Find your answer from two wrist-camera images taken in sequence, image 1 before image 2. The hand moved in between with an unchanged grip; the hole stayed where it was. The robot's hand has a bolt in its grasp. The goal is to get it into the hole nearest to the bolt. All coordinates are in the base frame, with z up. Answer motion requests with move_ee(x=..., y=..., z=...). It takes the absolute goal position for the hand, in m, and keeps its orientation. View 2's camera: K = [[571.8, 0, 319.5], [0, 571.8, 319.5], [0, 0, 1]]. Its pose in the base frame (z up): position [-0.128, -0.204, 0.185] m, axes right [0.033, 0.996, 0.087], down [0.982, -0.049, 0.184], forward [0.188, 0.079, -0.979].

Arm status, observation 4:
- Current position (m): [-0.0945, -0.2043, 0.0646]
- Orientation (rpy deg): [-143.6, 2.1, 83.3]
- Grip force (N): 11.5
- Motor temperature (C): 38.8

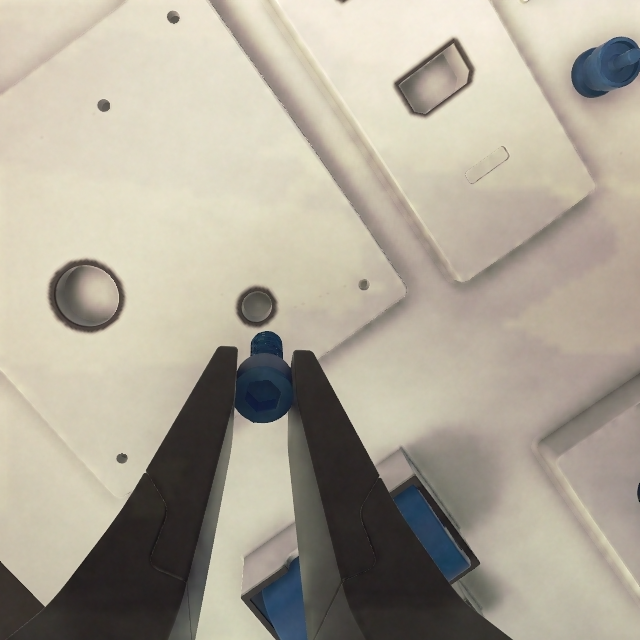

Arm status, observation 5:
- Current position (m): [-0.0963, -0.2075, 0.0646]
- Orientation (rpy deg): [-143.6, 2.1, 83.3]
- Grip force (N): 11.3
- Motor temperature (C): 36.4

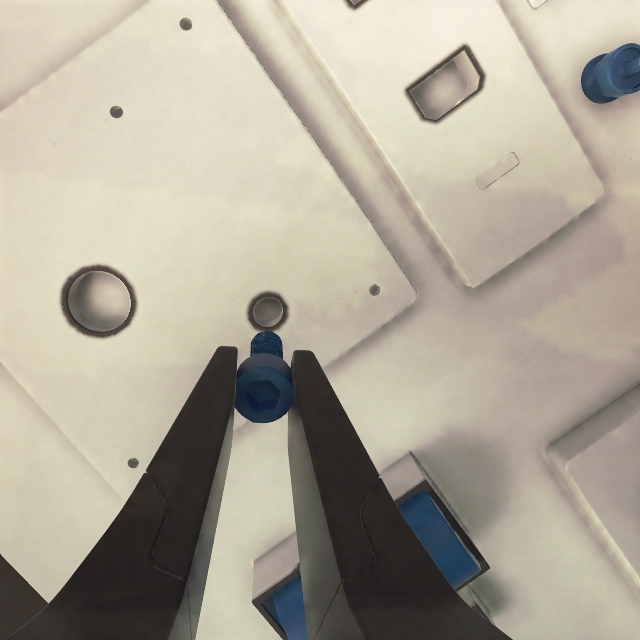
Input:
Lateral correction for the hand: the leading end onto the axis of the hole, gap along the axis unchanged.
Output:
move_ee(x=-0.0991, y=-0.2072, z=0.0646)
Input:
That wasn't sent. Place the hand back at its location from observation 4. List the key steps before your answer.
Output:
Now at [-0.0963, -0.2075, 0.0646]
Move by [0.0018, 0.0032, 0.0000]
x: -0.0963 + 0.0018 = -0.0945
y: -0.2075 + 0.0032 = -0.2043
z: 0.0646 + 0.0000 = 0.0646
Final answer: move_ee(x=-0.0945, y=-0.2043, z=0.0646)
